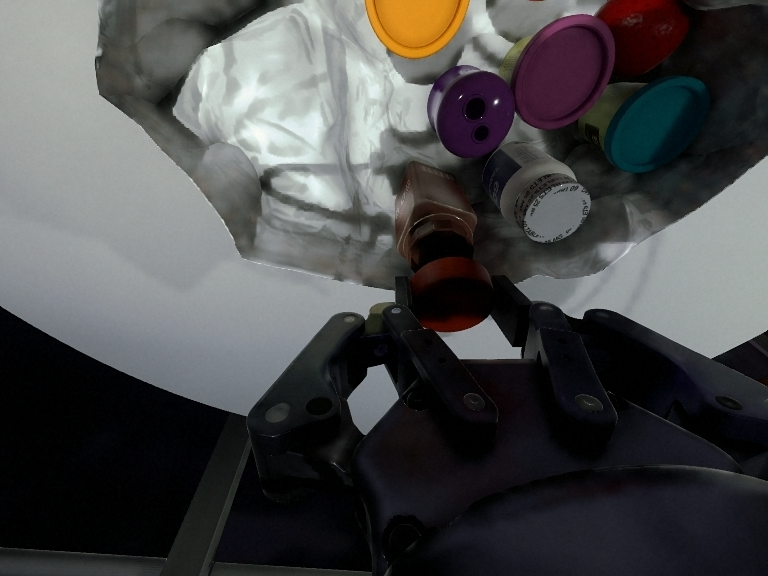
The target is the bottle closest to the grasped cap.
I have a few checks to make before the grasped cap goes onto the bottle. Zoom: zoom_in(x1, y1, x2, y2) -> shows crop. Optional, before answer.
zoom_in(370, 190, 510, 330)
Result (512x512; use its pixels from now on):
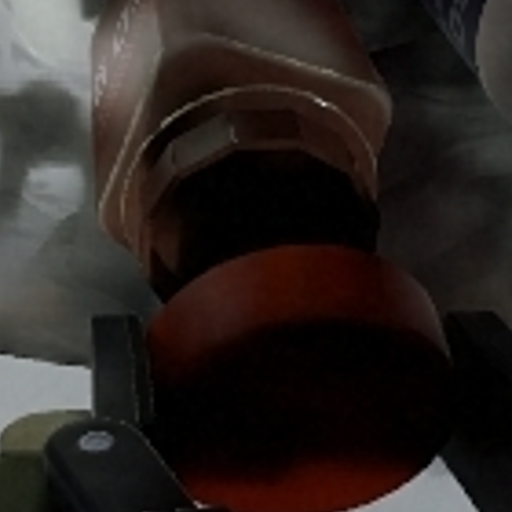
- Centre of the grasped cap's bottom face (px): (287, 358)
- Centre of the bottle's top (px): (259, 247)
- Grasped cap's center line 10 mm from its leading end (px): (297, 407)
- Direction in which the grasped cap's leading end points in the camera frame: [0.01, -0.69, 0.72]
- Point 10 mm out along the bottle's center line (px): (268, 282)
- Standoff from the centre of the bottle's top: 19.4 mm
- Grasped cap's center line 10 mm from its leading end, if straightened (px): (298, 402)
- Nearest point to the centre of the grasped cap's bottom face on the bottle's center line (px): (277, 319)
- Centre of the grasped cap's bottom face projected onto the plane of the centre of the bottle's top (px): (268, 284)

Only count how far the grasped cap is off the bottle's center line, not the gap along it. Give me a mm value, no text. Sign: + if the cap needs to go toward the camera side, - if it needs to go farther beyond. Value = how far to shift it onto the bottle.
7.5

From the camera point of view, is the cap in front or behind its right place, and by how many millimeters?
Behind, 7.5 mm

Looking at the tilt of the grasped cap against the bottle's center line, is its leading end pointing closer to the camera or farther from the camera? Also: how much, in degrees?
5° closer

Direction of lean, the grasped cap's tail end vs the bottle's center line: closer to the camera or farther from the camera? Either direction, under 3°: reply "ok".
Farther

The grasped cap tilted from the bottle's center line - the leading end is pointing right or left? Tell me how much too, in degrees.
2° right

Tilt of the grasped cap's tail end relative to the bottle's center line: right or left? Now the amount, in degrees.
2° left
